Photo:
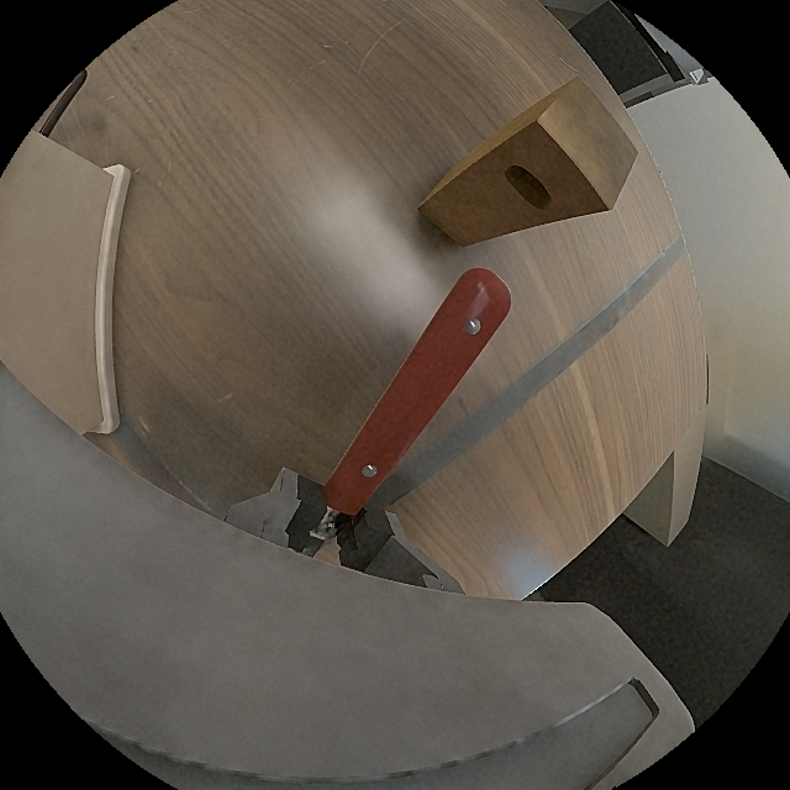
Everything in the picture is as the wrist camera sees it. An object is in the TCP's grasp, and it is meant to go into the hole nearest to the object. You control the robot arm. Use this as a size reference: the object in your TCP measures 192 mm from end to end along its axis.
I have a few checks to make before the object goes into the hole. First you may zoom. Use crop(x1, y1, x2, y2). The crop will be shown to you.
crop(310, 130, 720, 540)
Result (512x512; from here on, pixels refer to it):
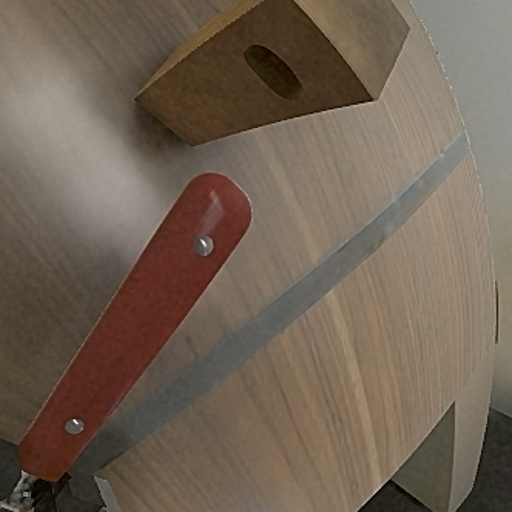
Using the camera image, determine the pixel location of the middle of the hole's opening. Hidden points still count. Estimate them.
[274, 72]
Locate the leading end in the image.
[233, 184]
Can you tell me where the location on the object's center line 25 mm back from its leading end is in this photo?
[173, 273]
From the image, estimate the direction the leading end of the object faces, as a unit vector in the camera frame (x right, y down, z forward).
[0.56, -0.82, -0.17]
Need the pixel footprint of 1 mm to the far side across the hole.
2.3
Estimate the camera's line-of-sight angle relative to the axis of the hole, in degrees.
50
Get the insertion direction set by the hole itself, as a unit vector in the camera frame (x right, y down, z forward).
[0.57, -0.81, -0.10]
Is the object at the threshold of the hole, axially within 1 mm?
No
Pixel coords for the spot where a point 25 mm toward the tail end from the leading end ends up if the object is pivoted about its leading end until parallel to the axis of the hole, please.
[172, 272]
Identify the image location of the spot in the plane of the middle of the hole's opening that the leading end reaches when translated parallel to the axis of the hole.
[296, 91]
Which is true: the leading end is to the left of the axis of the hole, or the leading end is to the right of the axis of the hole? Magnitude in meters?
0.0072 m right
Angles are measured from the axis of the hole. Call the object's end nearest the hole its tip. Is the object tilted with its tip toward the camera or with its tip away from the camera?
It's tilted 4° with its tip toward the camera.
